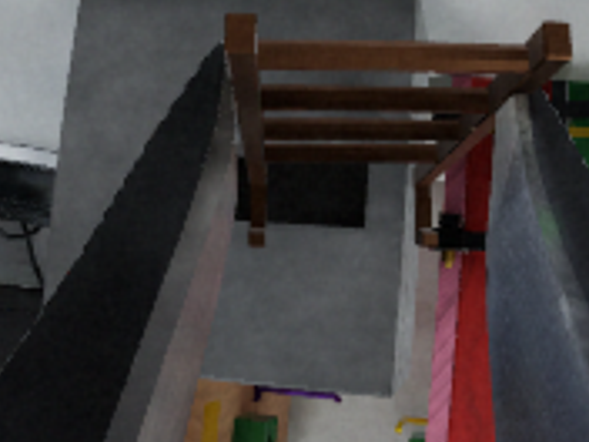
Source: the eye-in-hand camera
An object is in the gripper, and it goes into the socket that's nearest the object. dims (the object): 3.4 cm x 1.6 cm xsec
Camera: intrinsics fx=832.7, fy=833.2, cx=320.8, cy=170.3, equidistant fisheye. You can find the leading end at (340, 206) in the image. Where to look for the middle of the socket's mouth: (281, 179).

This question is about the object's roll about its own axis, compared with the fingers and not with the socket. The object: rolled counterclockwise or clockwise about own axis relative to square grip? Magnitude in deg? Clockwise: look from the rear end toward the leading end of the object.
Counterclockwise, 5°
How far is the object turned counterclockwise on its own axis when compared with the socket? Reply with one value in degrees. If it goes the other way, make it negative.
5
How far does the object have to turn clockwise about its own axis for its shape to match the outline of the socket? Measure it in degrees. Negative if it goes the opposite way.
5
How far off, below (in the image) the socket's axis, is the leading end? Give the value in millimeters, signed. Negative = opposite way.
7.3
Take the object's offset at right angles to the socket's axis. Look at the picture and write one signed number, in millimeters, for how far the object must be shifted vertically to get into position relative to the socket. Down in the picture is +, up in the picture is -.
-7.3 mm
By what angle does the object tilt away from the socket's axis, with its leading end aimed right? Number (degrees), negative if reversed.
-13
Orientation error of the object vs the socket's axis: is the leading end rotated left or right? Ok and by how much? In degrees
Left, 13°
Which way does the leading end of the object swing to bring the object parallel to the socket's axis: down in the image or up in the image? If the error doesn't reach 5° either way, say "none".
none
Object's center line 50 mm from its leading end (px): (369, 155)
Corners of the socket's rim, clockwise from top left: (202, 133), (370, 140), (364, 228), (194, 217)
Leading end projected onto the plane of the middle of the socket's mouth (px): (349, 213)
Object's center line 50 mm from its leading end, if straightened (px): (281, 162)
